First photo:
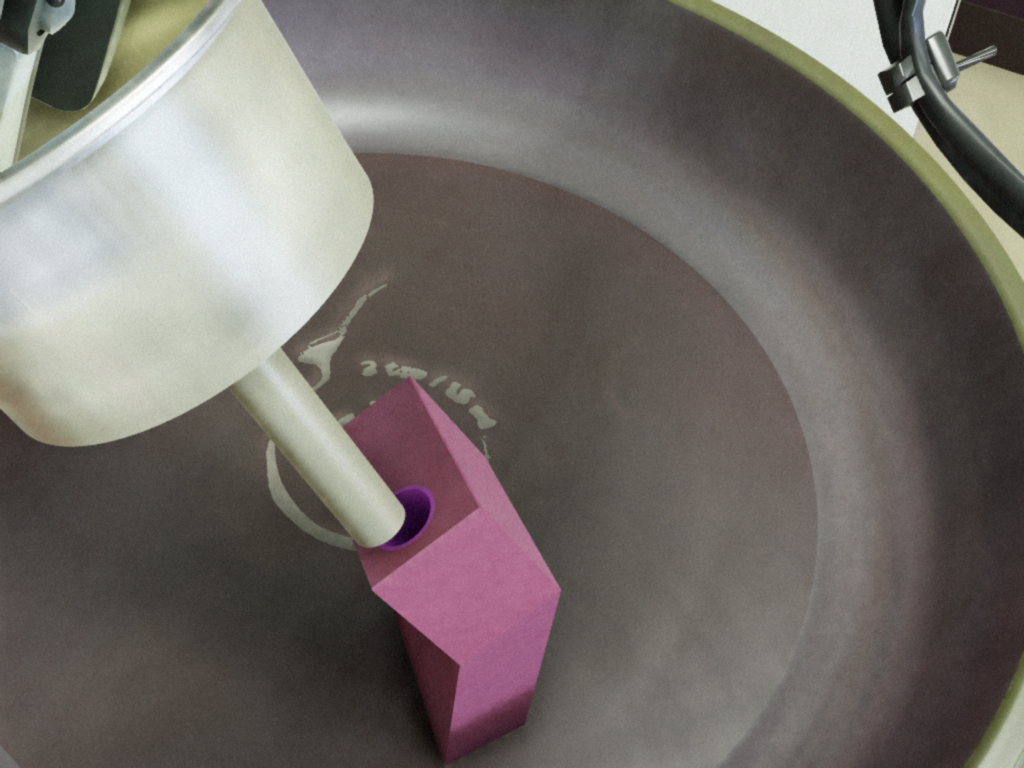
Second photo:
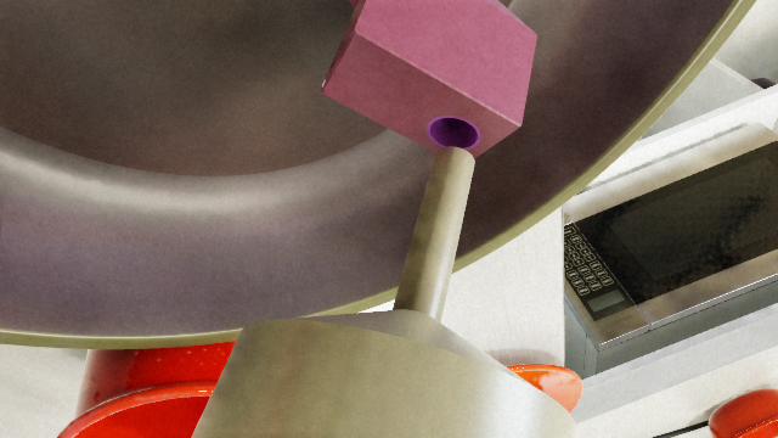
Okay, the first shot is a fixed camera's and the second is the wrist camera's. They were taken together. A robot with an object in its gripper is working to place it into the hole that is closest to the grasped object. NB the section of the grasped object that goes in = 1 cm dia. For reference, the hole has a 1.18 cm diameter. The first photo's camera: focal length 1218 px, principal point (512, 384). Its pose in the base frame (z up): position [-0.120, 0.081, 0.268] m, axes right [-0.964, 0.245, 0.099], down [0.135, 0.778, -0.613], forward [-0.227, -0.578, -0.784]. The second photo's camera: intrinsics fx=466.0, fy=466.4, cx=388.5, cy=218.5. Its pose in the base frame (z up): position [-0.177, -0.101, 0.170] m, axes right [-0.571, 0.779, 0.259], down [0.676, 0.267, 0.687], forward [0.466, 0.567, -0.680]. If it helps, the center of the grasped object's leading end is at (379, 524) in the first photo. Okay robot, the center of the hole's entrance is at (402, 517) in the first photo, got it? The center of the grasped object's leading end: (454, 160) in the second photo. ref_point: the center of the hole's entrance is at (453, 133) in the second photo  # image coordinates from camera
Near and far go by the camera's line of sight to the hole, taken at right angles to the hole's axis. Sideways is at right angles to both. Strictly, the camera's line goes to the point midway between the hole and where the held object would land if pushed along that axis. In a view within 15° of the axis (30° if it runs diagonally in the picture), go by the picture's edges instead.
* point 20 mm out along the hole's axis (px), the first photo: (336, 455)
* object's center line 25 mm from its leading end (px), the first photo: (303, 429)
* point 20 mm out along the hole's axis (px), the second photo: (435, 204)
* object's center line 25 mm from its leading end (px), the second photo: (433, 246)
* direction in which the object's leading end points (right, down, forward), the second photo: [0.26, -0.81, 0.52]
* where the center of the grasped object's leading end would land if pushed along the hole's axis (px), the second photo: (458, 144)
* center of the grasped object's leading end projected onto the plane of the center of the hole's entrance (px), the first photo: (395, 538)
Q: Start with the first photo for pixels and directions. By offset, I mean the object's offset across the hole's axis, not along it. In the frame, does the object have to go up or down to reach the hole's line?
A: It has to go up in the frame.
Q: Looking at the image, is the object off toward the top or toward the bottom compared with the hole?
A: It's off toward the bottom of the image.
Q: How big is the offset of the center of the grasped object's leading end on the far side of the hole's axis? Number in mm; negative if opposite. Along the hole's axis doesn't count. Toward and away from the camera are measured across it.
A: -2.4
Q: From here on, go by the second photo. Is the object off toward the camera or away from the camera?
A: away from the camera
